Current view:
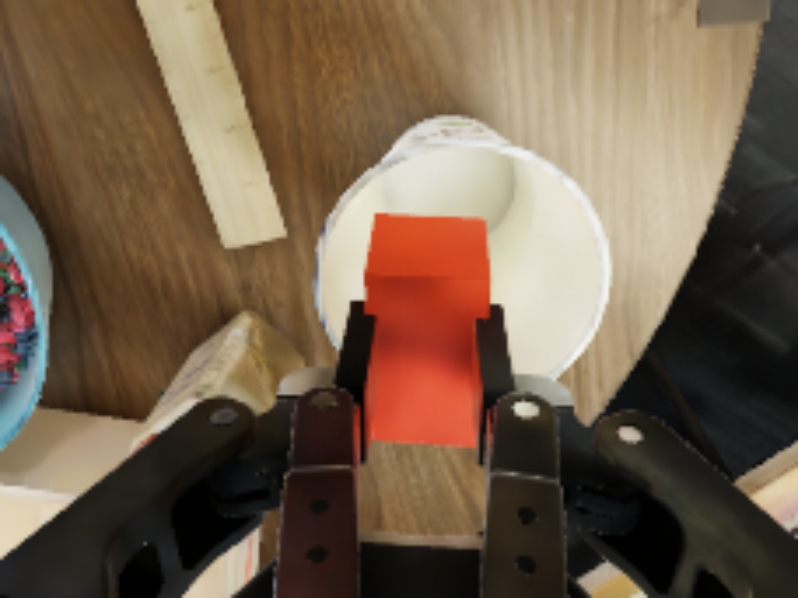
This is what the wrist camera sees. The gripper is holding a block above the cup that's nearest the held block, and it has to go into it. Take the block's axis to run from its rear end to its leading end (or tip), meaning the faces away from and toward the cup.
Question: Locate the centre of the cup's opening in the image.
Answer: [460, 286]
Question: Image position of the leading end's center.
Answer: [428, 300]
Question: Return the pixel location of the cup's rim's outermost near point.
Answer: [453, 147]
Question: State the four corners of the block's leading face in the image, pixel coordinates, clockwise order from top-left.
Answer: [373, 212], [486, 214], [474, 376], [379, 373]
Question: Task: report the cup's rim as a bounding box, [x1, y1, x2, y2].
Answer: [322, 148, 602, 403]
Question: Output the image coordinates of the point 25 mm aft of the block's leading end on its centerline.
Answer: [426, 358]
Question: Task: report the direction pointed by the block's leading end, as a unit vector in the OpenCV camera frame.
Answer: [0.07, -0.57, 0.82]
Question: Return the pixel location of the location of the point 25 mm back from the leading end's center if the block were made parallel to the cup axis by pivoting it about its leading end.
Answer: [428, 343]
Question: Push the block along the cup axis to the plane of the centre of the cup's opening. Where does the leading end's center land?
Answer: [428, 287]
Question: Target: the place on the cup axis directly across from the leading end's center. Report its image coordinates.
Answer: [461, 299]
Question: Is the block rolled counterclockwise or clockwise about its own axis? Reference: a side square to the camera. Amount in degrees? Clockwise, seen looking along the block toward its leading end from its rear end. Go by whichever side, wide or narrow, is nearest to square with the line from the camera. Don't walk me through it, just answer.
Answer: counterclockwise, 1°
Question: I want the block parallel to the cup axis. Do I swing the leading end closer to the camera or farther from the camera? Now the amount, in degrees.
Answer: farther, 11°
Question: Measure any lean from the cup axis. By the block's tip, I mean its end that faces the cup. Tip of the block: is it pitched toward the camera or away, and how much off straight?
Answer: Toward, 11°
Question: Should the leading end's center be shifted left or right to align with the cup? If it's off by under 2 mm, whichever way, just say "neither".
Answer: right
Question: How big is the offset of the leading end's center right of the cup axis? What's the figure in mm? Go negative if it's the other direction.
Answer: -9
